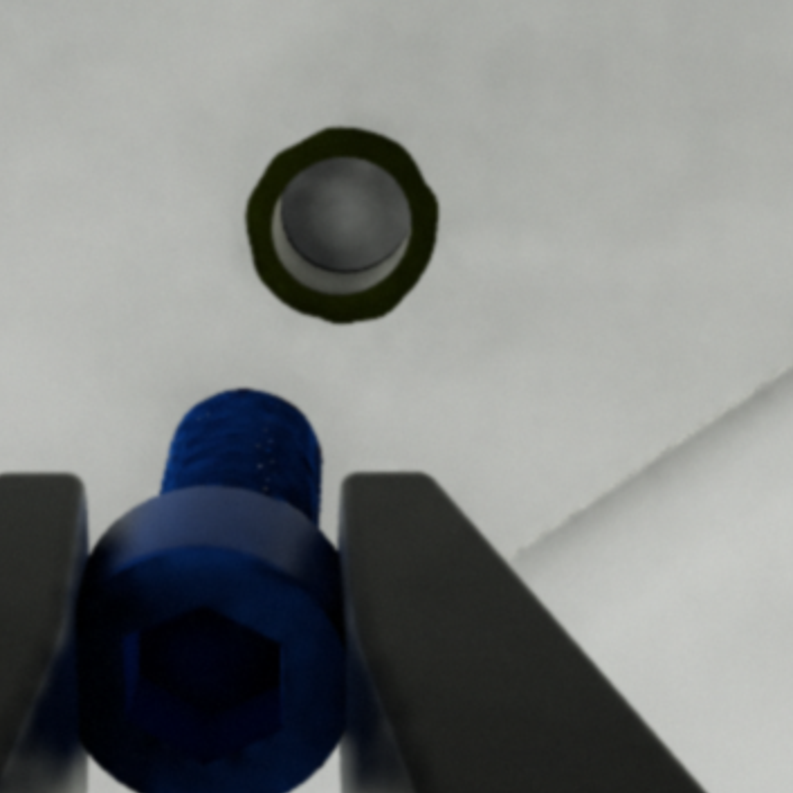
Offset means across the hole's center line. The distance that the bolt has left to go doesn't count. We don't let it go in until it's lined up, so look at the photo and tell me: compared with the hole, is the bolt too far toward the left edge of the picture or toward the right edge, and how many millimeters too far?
Toward the left edge, 3.9 mm

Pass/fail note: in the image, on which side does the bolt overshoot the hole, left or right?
Left

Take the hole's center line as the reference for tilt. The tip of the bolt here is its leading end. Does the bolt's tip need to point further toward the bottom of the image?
Yes

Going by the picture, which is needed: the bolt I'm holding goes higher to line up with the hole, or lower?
higher

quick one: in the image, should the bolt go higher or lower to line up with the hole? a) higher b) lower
a
